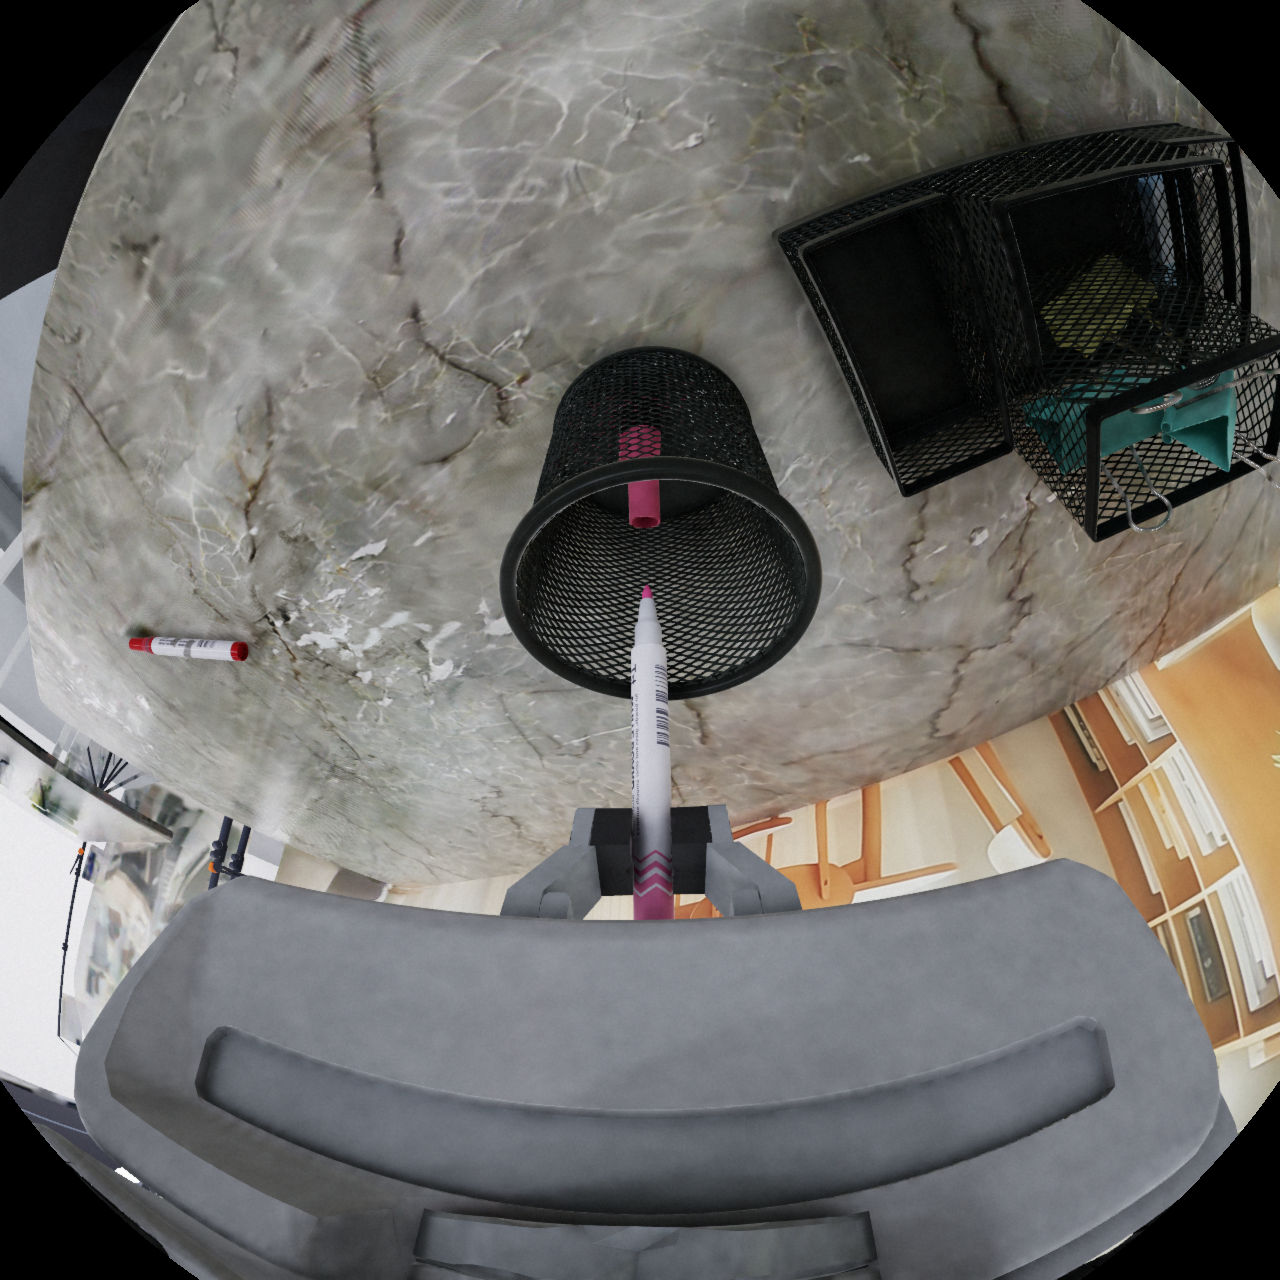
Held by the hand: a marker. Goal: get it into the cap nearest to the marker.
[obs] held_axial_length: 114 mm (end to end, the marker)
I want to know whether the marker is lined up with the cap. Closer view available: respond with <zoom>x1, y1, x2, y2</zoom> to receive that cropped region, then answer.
<zoom>510, 460, 750, 700</zoom>
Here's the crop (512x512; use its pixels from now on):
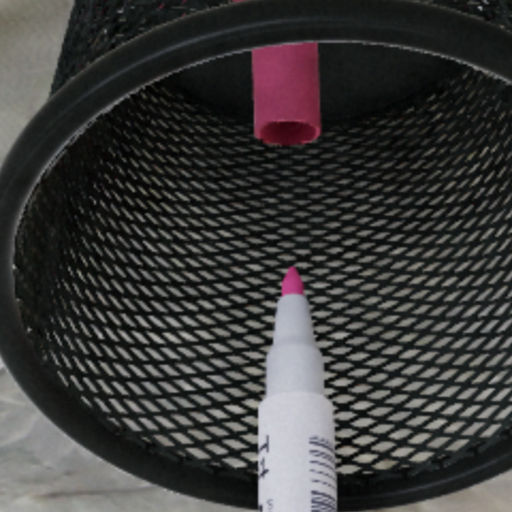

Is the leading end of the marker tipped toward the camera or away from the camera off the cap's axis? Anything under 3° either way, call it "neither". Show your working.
If it were straight, the marker would be seen about 73° from end-on
It's seen about 56° from end-on
Its rear end leans 73 - 56 = 17° toward the camera, so its leading end points away from the camera
=> away

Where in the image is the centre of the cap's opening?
(287, 132)

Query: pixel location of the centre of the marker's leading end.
(292, 267)

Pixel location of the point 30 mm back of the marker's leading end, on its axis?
(296, 444)

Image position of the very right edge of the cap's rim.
(316, 132)

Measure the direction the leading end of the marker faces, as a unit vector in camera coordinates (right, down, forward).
[-0.01, -0.88, 0.47]

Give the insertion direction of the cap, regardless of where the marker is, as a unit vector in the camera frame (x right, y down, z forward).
[-0.03, -0.98, 0.19]

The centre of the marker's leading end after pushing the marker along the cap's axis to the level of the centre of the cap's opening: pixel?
(287, 129)

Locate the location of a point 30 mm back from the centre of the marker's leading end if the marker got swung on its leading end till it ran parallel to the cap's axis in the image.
(298, 461)

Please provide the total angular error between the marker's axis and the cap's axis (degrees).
17°
